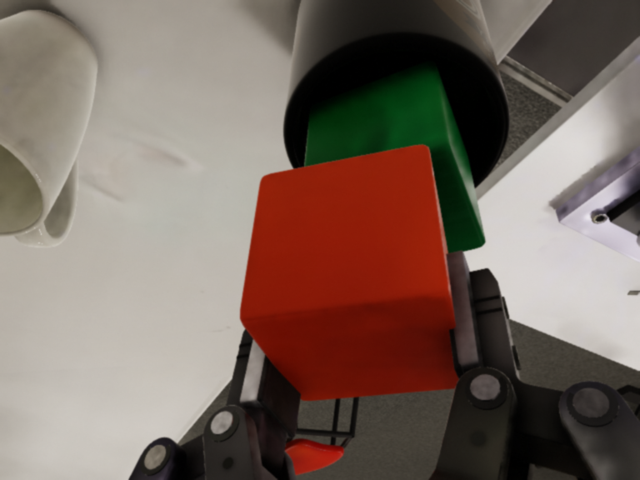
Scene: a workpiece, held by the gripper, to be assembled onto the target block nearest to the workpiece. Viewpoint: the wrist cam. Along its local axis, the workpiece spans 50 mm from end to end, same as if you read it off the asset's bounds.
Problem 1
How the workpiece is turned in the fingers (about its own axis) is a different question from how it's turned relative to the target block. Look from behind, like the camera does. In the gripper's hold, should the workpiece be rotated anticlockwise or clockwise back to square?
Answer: It should be rotated anticlockwise by 7 degrees.
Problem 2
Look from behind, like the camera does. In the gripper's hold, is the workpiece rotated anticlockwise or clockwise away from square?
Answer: It's rotated clockwise by 7 degrees.
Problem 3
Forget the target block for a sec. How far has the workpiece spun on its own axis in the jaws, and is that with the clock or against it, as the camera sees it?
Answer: 7 degrees with the clock
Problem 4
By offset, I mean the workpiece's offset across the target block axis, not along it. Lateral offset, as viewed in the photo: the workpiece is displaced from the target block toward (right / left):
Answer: Left
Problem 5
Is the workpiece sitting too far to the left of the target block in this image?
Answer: Yes
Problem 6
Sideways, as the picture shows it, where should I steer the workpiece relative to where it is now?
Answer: Further right
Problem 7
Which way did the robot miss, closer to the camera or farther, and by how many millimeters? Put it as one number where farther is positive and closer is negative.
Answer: -11.1 mm
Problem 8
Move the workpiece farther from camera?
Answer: Yes
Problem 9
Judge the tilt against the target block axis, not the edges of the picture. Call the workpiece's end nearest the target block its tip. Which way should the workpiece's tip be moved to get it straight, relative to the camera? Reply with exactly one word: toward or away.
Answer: away
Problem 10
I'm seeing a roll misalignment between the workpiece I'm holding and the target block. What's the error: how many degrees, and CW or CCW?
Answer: 9° CW
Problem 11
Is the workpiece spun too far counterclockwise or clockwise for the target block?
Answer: Clockwise
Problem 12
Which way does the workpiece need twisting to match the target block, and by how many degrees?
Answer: Counterclockwise, 9°
